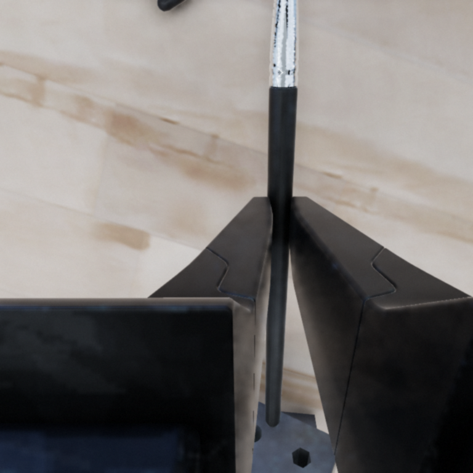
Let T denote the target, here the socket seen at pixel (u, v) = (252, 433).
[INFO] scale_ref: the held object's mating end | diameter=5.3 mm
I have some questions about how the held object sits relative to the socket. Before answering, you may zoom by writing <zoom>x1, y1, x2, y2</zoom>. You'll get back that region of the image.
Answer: <zoom>230, 350, 350, 470</zoom>
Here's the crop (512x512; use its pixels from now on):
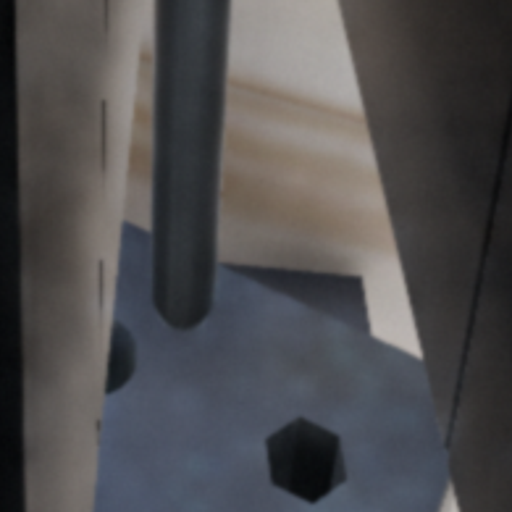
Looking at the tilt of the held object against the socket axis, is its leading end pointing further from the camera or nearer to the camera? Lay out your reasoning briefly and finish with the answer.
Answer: If it were straight, the held object would be seen about 29° from end-on
It's seen about 40° from end-on
Its tail end leans 40 - 29 = 11° further from the camera, so its leading end points nearer to the camera
Answer: Nearer
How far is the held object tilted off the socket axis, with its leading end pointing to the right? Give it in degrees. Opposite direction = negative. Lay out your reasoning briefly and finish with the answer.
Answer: Leading end at (182, 317)
30 mm back along its center line: (190, 15)
If it were straight, that would be at (197, 81)
The difference has a component of 6.7 px to the left
At about 14.74 px/mm, that's 6.7 / 14.74 = 0.5 mm
Its tail end leans asin(0.5 / 30) = 1° that way, so its leading end points to the right
Answer: 1
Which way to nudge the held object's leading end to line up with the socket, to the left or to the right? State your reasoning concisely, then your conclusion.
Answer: Leading end at (182, 317), socket at (95, 354)
Gap along the axis ≈ 6.9 mm
Pushed straight in, it lands at (179, 363)
Its miss has a component of 84.2 px to the right
Scale that way ≈ 12.65 px/mm
Offset = 84.2 / 12.65 = 6.7 mm
Answer: Left
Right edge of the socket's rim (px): (137, 357)
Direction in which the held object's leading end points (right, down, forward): [0.02, 0.89, 0.45]
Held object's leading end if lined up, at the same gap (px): (96, 308)
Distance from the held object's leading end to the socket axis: 6.7 mm
